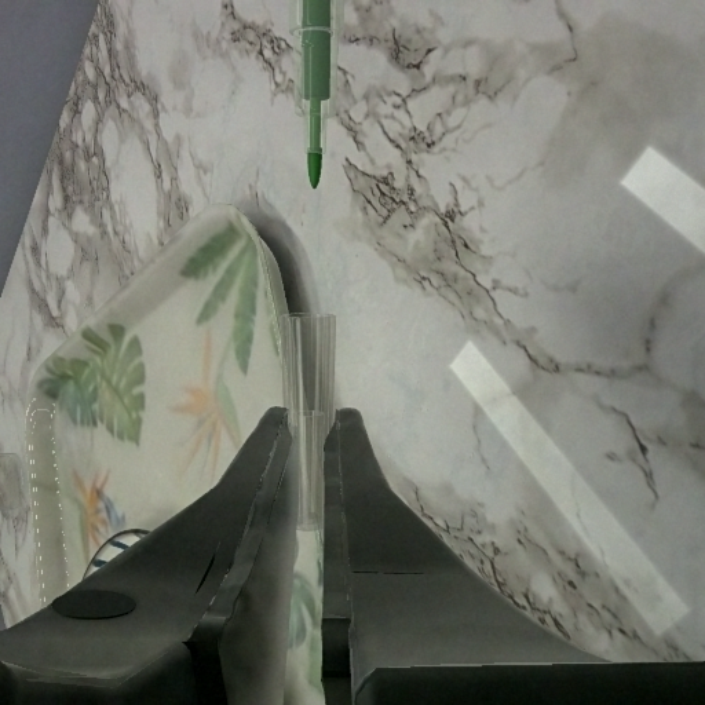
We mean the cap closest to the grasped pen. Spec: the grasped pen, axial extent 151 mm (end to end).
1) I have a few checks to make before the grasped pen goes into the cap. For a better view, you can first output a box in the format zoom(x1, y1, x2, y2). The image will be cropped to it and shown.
zoom(160, 40, 520, 400)
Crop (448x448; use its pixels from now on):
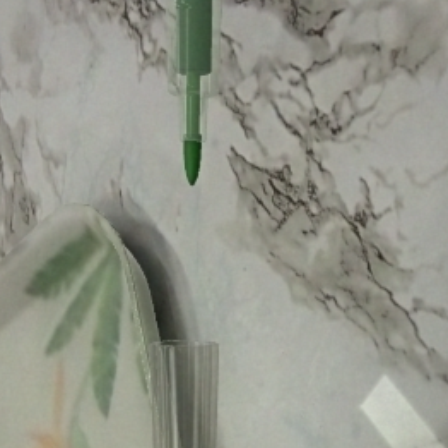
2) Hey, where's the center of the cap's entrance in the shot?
(184, 343)
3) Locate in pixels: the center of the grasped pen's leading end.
(192, 186)
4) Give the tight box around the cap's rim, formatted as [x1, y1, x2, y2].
[156, 341, 212, 346]
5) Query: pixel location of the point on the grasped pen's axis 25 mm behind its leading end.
(194, 6)
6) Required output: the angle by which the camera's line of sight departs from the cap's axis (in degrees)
85 degrees
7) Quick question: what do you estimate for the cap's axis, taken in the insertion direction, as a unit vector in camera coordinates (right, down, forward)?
[-0.01, 0.99, 0.13]
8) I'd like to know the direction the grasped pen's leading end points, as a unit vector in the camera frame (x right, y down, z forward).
[-0.02, 0.99, 0.13]
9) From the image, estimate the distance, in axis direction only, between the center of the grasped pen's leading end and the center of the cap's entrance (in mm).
23.2 mm
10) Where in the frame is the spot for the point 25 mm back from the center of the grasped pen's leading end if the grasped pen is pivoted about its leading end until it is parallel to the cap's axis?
(192, 6)
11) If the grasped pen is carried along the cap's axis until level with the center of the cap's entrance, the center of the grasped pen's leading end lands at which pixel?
(192, 345)
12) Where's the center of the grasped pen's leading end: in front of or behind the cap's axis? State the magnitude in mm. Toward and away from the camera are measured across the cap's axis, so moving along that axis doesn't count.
Unclear from this view: probably between 14.0 mm in front and 0.0 mm. I'd look again from closer, or from another side.
